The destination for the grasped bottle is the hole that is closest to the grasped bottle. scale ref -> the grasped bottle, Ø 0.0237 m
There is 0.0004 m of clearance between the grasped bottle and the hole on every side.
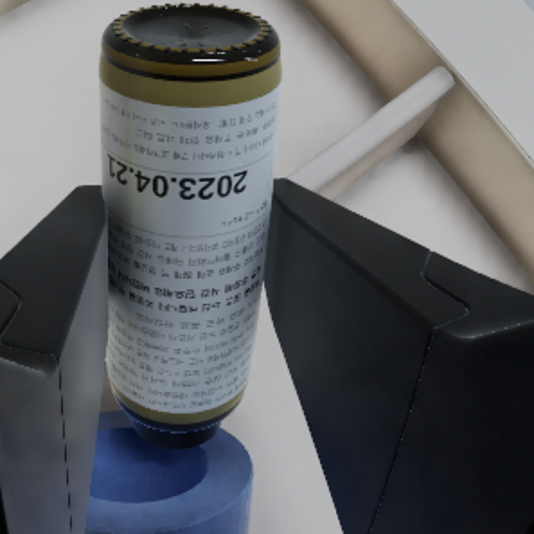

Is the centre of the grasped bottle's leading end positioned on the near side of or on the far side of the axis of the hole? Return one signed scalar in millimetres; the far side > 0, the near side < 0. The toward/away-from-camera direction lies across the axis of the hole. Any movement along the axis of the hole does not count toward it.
+10.8
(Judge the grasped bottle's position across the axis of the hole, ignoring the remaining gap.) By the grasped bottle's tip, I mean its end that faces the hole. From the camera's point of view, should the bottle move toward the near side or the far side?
Toward the near side.
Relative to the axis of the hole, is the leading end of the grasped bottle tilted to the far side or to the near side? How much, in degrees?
Far side, 20°
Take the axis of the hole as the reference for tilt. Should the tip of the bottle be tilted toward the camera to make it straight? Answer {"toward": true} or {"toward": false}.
{"toward": true}
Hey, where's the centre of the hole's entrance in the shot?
[133, 461]
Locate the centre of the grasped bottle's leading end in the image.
[176, 414]
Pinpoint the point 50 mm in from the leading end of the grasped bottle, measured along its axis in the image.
[187, 163]
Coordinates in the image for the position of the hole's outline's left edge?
[58, 459]
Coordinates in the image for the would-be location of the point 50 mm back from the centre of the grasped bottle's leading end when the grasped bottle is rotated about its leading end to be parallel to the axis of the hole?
[179, 129]
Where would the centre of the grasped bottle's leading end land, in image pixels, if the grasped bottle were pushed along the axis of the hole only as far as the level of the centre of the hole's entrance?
[176, 431]
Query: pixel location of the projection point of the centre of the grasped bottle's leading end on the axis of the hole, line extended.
[133, 444]
